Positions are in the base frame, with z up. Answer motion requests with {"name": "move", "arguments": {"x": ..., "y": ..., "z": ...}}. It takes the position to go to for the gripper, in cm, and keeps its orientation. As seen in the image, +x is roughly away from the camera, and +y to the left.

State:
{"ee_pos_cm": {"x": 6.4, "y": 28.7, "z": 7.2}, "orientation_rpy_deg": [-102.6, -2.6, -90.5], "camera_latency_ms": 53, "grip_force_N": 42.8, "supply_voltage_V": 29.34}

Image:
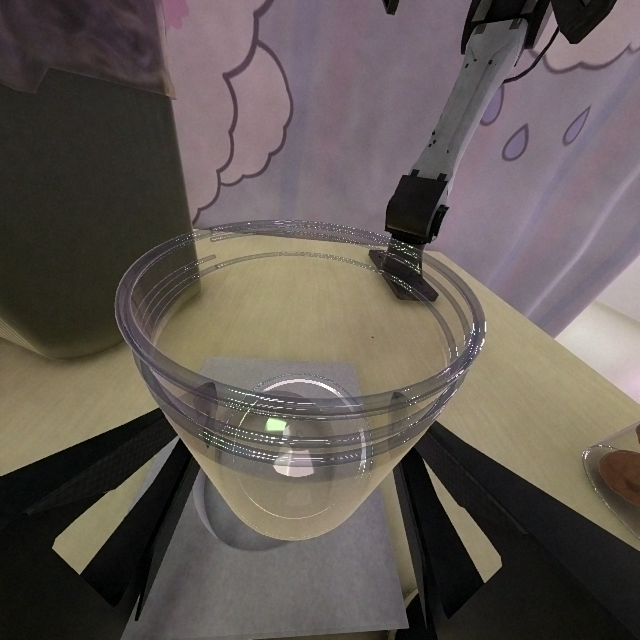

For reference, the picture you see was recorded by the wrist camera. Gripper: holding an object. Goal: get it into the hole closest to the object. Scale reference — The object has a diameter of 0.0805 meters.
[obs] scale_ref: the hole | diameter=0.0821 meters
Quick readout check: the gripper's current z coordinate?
7.2
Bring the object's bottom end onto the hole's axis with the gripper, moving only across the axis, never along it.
{"name": "move", "arguments": {"x": 6.4, "y": 30.3, "z": 7.2}}
